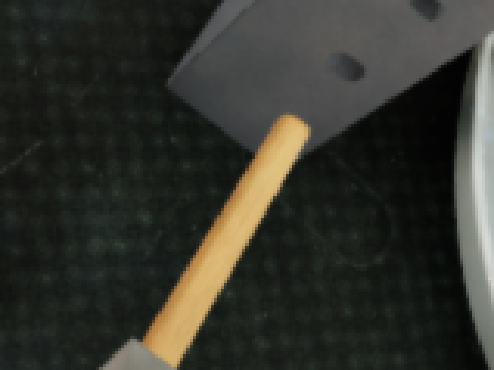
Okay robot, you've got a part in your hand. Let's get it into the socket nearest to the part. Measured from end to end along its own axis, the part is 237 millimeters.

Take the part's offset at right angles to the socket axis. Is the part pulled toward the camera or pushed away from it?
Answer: pushed

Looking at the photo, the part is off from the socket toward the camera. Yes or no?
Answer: No

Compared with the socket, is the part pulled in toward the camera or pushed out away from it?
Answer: Pushed out

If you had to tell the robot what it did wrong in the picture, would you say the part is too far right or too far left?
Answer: I'd say it's too far left.

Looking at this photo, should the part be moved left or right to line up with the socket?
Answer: It should be moved right.
